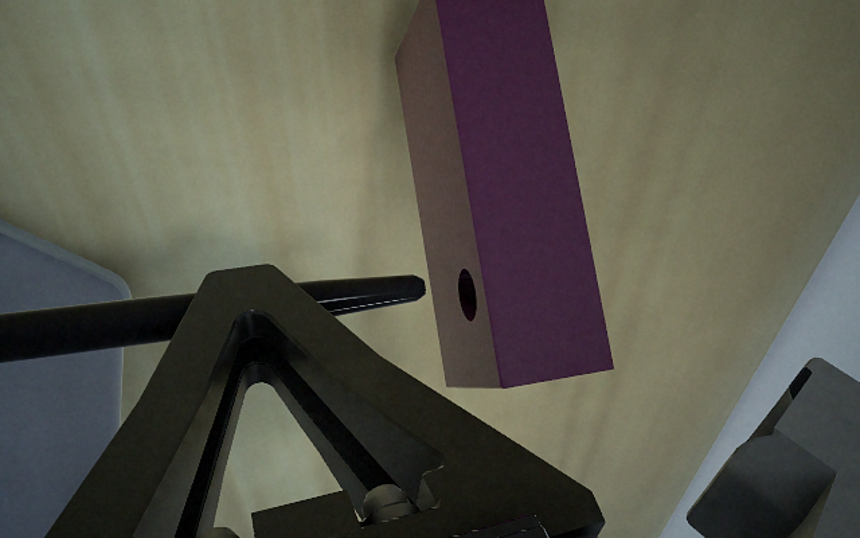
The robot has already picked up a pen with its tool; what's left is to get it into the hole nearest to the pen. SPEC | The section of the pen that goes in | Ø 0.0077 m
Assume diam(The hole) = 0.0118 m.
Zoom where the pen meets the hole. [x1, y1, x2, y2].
[260, 140, 520, 400]
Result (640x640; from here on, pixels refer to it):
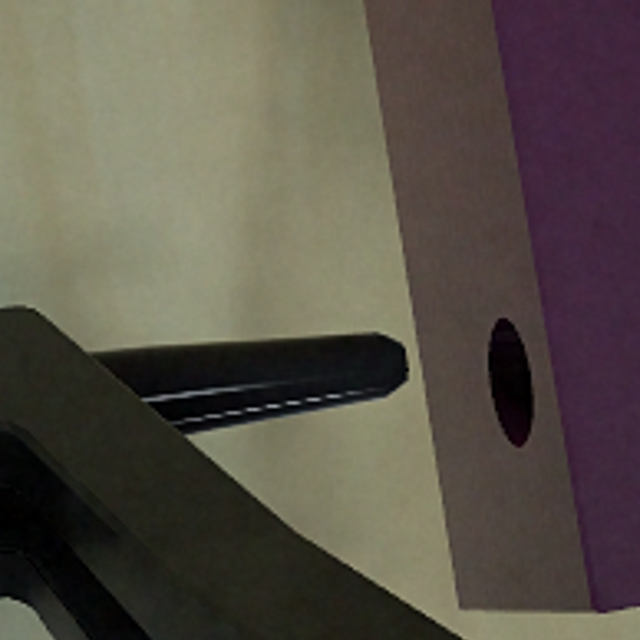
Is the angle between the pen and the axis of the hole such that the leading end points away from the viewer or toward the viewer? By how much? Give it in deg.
0°
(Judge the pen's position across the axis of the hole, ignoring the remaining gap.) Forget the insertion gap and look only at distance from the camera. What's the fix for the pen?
Move it away from the camera.
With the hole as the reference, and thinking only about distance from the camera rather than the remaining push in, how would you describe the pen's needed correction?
Further from the camera
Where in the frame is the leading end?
[402, 362]
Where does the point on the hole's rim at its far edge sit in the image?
[490, 384]
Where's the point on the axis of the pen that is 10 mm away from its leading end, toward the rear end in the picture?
[291, 376]
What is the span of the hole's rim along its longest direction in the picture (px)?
130
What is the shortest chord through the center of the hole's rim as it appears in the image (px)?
42
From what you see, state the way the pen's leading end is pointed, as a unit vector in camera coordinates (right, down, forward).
[0.96, -0.11, 0.27]
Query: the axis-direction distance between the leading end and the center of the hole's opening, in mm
10.9
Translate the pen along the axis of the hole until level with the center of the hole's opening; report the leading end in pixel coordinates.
[520, 347]
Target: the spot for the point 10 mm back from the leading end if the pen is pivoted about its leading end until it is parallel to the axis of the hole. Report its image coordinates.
[291, 376]
